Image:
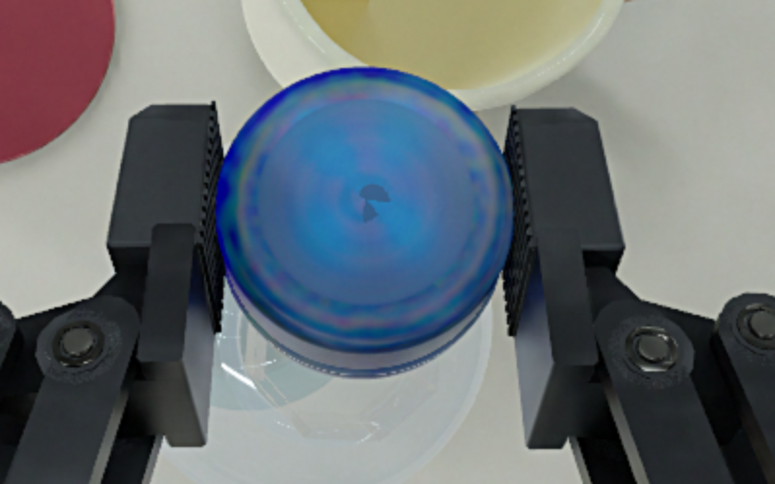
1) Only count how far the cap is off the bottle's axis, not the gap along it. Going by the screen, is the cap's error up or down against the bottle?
The error is up on the screen.

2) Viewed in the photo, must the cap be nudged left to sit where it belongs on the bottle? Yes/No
No

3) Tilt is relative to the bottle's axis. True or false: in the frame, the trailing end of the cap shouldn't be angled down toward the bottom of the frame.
False

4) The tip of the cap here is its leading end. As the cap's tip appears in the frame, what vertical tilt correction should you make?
Tip tilted up

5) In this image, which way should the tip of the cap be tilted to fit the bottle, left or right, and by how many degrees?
Left, 9 degrees
